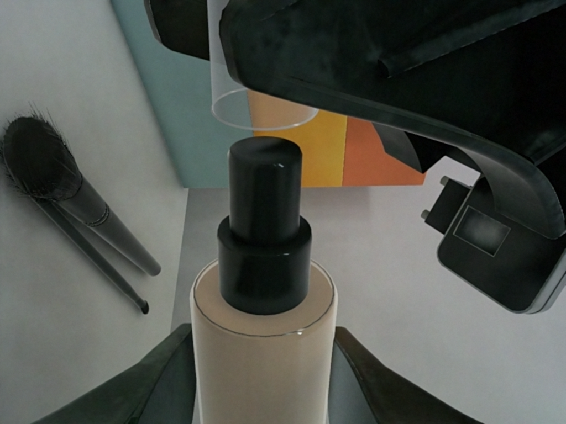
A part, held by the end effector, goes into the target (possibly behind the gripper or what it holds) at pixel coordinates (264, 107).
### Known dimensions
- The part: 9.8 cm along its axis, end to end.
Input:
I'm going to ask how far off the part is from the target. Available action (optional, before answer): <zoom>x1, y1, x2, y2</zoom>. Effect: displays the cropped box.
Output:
<zoom>80, 30, 430, 380</zoom>
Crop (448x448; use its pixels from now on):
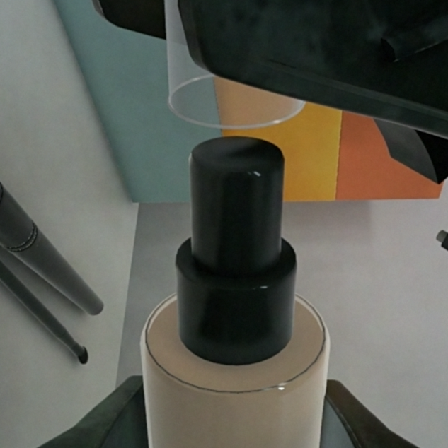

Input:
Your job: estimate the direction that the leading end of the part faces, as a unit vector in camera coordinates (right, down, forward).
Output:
[0.02, -0.86, -0.50]

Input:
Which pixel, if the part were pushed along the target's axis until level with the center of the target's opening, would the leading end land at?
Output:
(236, 106)

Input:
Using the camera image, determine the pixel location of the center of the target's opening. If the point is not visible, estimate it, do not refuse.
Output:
(236, 99)

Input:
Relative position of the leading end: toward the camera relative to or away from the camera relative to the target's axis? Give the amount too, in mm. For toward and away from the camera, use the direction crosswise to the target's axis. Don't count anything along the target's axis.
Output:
toward, 2.9 mm

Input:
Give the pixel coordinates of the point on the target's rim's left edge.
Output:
(170, 99)

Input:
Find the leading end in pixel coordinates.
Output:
(237, 150)

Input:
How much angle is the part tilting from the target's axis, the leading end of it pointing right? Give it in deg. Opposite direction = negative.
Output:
1

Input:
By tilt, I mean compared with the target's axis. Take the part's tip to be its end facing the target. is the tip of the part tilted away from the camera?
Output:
yes

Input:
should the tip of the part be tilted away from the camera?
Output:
no

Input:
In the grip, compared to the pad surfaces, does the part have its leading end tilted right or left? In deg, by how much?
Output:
0°
